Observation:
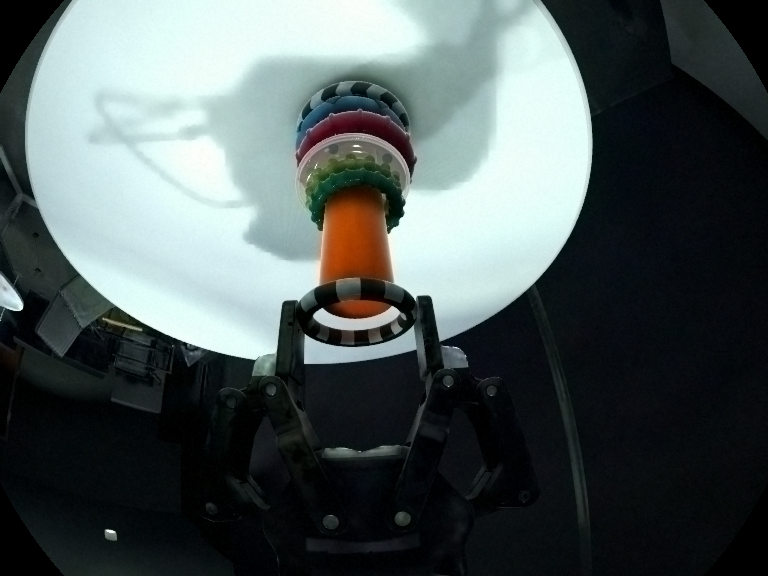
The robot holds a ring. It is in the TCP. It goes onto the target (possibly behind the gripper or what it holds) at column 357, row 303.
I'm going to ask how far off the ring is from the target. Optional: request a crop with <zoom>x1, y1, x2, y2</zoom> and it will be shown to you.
<zoom>260, 200, 470, 410</zoom>
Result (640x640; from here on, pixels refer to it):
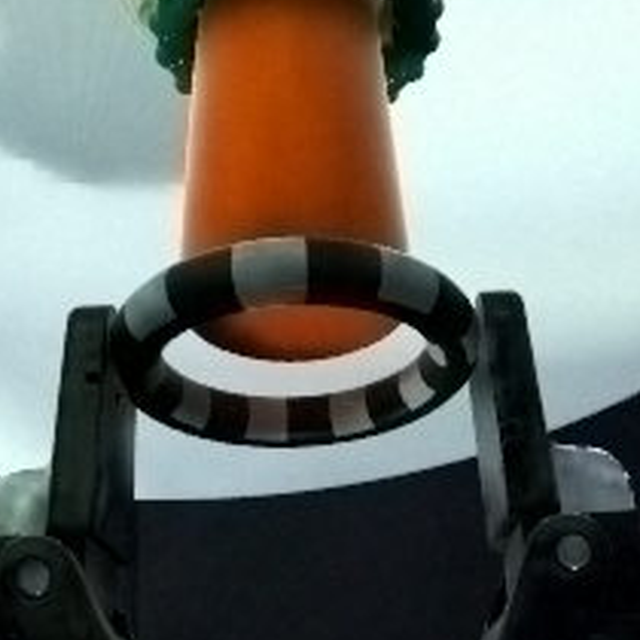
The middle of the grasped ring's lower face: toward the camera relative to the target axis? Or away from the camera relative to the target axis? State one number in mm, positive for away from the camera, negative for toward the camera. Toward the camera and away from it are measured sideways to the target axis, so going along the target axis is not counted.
-2.9
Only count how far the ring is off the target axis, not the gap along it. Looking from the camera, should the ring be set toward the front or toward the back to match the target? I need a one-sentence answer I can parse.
It should be set toward the back.
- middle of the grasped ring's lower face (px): [293, 332]
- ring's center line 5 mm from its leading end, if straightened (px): [294, 359]
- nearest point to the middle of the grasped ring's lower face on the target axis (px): [297, 340]
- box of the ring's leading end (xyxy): [117, 228, 468, 405]
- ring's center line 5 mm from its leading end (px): [294, 359]
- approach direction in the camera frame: [-0.08, -0.84, 0.54]
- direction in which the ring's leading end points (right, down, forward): [-0.09, -0.84, 0.54]
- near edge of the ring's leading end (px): [289, 229]
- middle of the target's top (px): [296, 316]
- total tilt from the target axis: 1 degree
